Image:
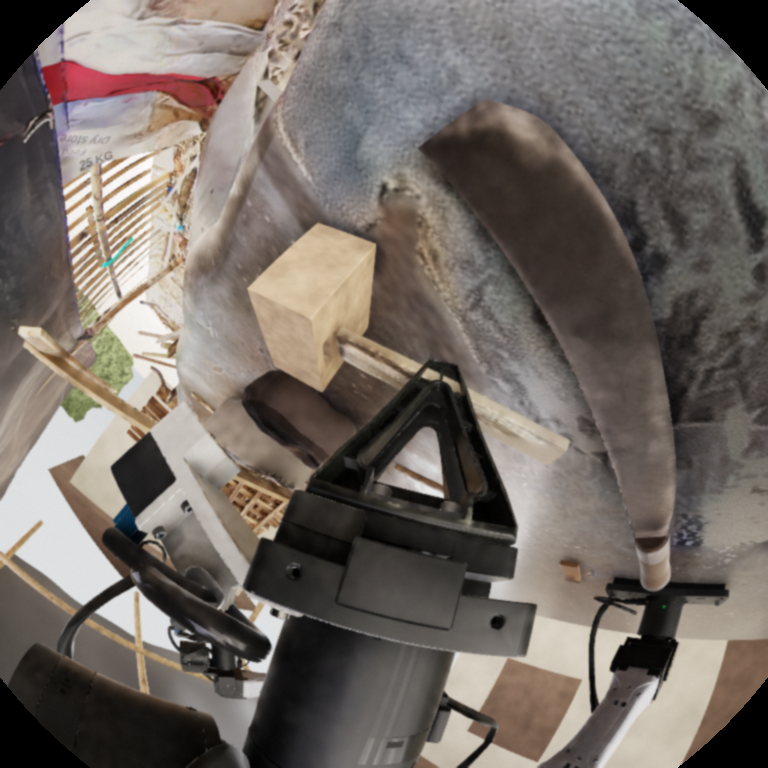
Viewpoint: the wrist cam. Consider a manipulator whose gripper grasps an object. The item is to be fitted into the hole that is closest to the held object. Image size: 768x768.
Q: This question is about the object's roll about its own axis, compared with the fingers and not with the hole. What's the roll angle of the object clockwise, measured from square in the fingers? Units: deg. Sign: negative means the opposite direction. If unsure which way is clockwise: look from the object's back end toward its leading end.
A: -6
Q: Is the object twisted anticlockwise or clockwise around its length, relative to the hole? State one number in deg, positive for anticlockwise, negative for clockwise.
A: 1
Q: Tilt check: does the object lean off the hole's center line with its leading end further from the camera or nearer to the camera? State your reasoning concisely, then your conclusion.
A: If it were straight, the object would be seen about 73° from end-on
It's seen about 66° from end-on
Its back end leans 73 - 66 = 7° nearer to the camera, so its leading end points further from the camera
Answer: Further
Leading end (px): [341, 344]
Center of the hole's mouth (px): [327, 353]
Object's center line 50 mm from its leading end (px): [436, 391]
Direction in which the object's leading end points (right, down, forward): [-0.86, -0.44, 0.25]
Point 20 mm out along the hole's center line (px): [363, 371]
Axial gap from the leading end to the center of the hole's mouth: 4.3 mm
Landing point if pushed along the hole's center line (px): [334, 340]
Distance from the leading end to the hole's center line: 6.8 mm
